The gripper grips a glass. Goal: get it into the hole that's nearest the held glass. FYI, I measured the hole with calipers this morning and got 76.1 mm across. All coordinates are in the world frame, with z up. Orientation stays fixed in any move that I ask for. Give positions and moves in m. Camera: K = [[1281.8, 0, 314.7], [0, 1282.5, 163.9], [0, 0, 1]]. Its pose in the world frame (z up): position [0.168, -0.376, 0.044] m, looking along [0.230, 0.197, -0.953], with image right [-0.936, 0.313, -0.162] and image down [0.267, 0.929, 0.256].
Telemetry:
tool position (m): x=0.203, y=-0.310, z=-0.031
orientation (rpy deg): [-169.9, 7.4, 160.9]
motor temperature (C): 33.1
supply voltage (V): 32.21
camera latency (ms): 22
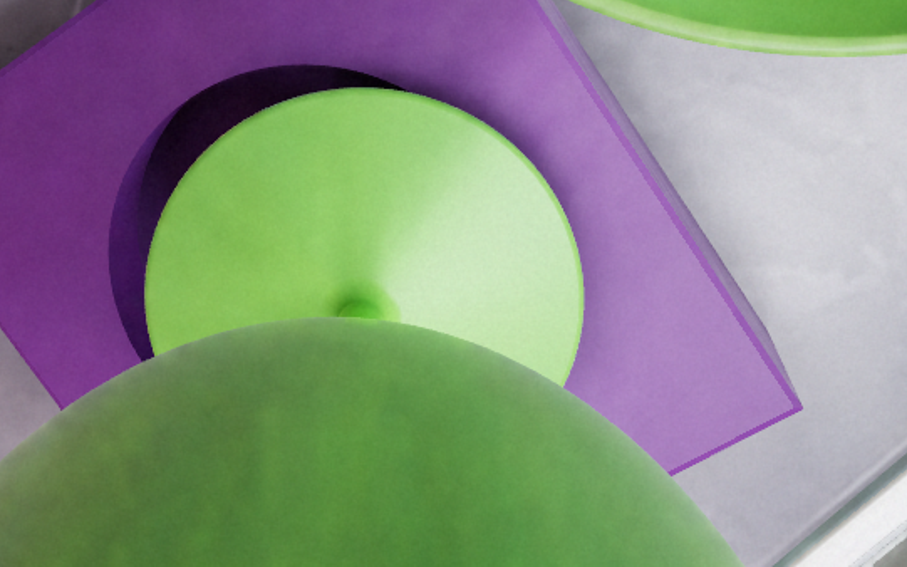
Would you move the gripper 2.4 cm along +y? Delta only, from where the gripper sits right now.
x=0.000, y=0.024, z=0.000

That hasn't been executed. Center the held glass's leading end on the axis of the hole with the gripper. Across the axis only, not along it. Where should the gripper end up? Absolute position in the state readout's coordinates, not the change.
x=0.213, y=-0.314, z=-0.031
